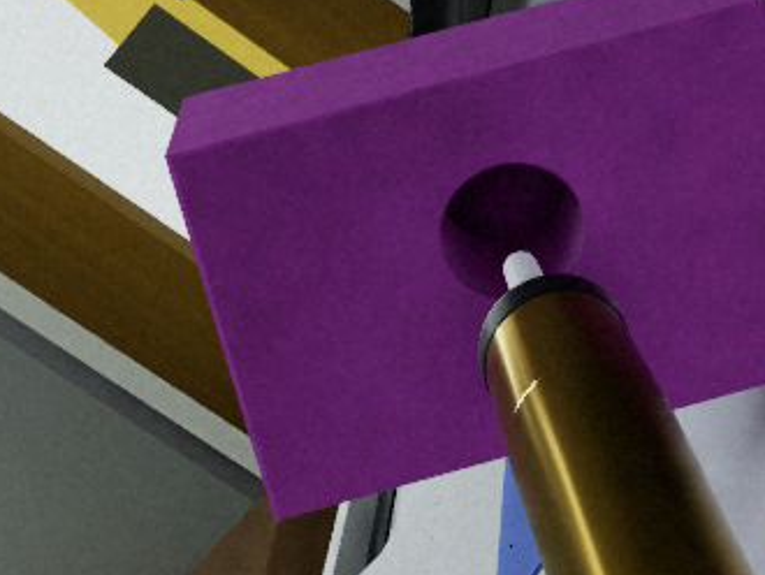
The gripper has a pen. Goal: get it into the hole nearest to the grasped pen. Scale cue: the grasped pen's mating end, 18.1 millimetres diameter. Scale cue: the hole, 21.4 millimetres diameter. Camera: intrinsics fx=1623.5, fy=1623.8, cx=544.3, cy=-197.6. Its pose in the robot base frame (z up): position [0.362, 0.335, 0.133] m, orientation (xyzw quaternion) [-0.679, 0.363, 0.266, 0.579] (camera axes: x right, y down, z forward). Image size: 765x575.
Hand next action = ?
Swing the pen's back end 6° left and 2° closer to the camera, pivoting on its leading end. Then push it straight in.

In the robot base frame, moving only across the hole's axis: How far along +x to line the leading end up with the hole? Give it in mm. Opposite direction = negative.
0.0

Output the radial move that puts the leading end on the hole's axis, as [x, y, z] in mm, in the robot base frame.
[0.0, 0.0, 0.1]

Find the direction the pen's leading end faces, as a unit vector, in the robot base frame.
[0.09, 0.99, 0.10]

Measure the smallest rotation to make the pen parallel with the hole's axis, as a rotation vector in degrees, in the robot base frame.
[-5, 1, -3]

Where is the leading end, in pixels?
(519, 267)

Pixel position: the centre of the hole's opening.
(512, 232)

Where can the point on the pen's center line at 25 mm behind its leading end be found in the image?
(558, 360)

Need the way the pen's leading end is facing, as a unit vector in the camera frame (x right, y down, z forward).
[-0.21, -0.19, 0.96]

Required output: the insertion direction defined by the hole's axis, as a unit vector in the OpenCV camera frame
[-0.10, -0.17, 0.98]

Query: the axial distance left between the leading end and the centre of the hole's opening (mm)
11.3

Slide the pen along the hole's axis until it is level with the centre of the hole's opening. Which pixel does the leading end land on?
(513, 232)

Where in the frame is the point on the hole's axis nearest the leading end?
(519, 266)
